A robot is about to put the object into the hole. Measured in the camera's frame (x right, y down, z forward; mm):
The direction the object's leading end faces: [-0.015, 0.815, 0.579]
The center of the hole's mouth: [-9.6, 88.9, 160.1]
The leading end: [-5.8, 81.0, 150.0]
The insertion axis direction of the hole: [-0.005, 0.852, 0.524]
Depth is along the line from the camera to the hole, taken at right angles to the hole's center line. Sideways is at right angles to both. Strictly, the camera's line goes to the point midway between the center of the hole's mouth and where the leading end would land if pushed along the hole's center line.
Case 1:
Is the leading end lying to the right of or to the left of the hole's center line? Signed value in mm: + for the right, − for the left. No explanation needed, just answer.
3.4

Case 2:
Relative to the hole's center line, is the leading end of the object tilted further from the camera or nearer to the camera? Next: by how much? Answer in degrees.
4 deg further

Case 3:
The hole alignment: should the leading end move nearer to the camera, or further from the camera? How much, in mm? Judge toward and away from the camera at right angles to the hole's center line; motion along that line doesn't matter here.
4.7 mm further
